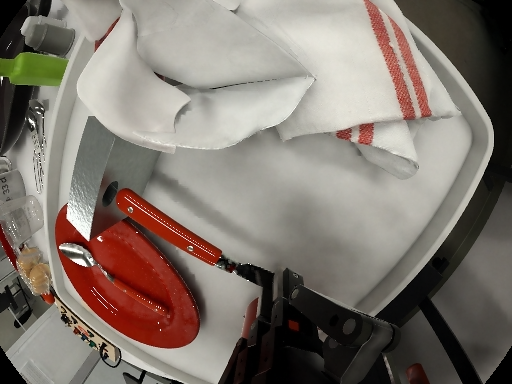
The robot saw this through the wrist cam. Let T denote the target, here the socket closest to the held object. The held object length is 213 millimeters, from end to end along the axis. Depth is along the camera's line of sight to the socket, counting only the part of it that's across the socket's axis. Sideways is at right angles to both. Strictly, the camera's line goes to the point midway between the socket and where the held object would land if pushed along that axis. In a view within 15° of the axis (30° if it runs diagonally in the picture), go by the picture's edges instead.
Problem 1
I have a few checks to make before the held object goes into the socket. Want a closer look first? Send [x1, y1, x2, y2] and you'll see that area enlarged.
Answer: [60, 120, 180, 240]
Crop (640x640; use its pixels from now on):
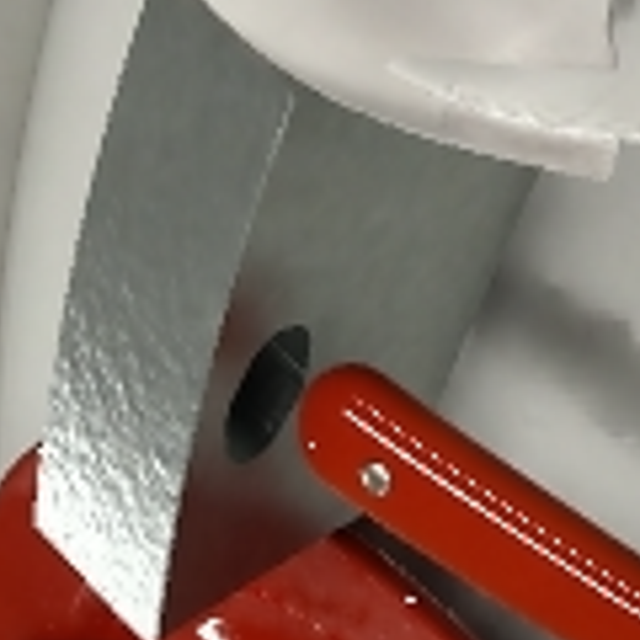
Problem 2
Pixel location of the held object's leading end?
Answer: [306, 395]
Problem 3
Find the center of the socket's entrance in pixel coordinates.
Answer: [267, 396]
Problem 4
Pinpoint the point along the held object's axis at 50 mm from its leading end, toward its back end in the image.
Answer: [597, 596]
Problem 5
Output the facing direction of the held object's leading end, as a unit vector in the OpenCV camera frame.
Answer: [-0.83, -0.53, -0.16]
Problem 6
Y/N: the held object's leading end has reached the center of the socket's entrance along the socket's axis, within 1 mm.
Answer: No
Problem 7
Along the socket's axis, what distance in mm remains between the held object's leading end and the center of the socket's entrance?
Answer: 5.3 mm
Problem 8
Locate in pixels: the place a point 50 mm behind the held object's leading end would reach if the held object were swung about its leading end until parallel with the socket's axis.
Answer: [584, 611]
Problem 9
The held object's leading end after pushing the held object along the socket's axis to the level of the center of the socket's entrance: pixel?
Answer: [282, 373]
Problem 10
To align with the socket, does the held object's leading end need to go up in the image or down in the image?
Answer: Down
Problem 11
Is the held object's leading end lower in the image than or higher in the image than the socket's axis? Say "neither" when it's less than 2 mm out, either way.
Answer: Higher
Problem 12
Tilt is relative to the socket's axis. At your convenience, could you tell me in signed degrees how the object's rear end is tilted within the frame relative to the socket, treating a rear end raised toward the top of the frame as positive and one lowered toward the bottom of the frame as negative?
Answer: +3°
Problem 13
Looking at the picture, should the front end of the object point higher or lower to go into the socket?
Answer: higher
